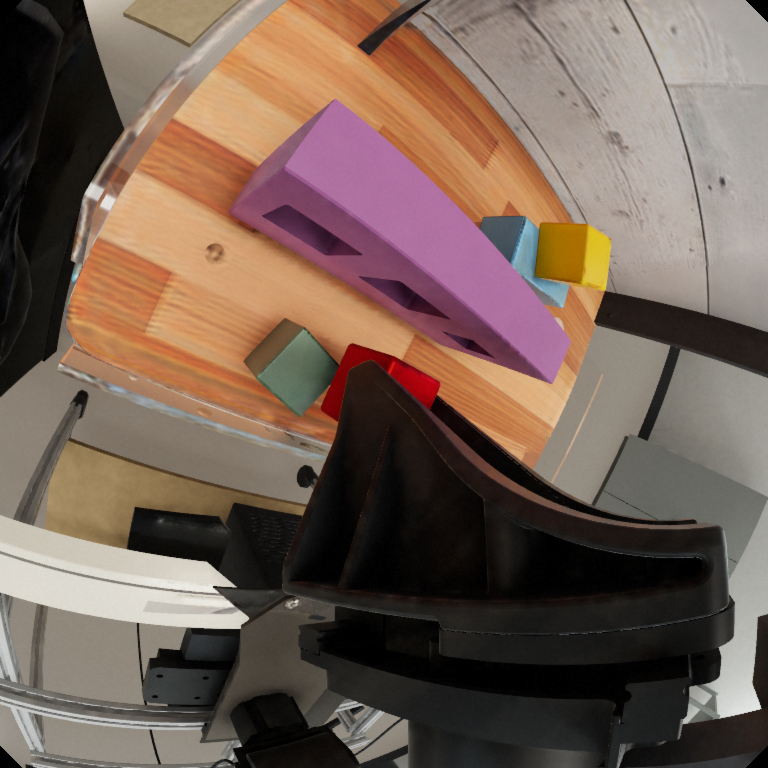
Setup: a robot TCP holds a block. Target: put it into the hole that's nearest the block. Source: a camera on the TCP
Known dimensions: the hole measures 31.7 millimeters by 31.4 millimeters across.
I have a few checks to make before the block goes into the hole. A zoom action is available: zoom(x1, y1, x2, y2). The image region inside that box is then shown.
zoom(320, 220, 540, 440)
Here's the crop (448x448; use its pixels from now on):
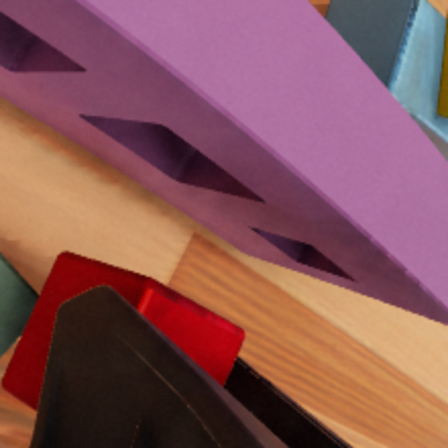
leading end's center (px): [154, 288]
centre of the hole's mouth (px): [170, 156]
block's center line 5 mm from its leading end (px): [143, 312]
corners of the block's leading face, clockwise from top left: [58, 247], [152, 276], [251, 331], [155, 298]
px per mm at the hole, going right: 4.9
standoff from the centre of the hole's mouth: 25.9 mm
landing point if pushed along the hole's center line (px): [213, 171]
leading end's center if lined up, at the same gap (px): [112, 269]
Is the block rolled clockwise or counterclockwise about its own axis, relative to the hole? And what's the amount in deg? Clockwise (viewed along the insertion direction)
3.3° clockwise
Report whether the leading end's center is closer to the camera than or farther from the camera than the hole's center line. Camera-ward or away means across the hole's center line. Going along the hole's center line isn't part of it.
closer
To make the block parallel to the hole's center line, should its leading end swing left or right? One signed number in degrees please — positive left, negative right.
-2.9
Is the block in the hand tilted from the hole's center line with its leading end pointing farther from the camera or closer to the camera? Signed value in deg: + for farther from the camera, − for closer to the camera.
2.8
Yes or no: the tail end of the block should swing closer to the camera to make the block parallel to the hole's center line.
no
